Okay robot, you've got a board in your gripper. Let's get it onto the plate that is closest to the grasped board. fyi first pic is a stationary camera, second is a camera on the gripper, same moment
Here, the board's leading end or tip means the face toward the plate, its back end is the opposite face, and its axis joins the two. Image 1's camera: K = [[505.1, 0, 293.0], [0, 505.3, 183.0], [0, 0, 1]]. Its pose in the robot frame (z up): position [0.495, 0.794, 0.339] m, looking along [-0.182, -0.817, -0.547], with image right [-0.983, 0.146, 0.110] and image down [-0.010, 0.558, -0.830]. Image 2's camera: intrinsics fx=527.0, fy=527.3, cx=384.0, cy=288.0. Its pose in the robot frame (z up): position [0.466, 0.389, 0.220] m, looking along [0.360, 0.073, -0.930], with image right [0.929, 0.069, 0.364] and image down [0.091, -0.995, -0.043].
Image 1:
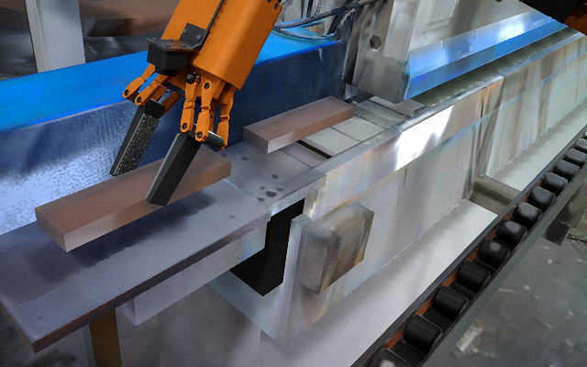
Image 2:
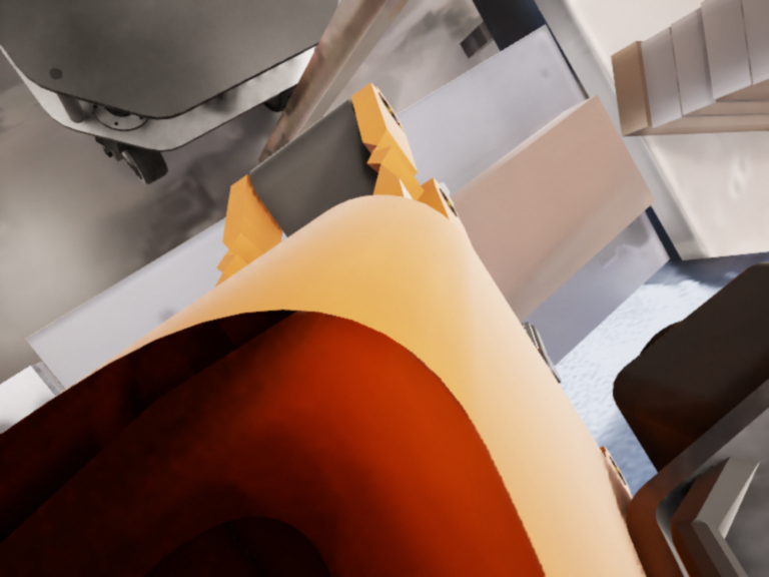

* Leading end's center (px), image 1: [143, 197]
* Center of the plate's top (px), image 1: [131, 229]
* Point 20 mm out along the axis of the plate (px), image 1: [129, 212]
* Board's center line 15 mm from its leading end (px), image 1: [143, 184]
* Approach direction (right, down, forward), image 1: [-0.11, 0.83, 0.55]
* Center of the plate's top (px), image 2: [423, 289]
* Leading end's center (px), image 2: [432, 291]
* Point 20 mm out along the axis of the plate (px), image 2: [446, 287]
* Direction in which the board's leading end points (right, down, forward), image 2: [-0.36, 0.04, 0.93]
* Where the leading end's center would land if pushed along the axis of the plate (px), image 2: [393, 294]
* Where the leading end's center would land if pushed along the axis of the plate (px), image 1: [145, 226]
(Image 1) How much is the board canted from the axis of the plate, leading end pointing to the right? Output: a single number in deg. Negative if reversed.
0
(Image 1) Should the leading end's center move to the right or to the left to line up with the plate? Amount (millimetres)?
Left, 13.5 mm
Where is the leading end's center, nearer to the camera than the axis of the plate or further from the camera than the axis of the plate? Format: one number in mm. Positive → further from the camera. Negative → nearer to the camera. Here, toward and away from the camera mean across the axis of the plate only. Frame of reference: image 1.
1.3
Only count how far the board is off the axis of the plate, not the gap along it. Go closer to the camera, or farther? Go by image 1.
Closer.
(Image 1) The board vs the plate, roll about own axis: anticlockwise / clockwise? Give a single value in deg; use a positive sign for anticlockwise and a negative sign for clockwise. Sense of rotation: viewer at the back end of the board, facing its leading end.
1
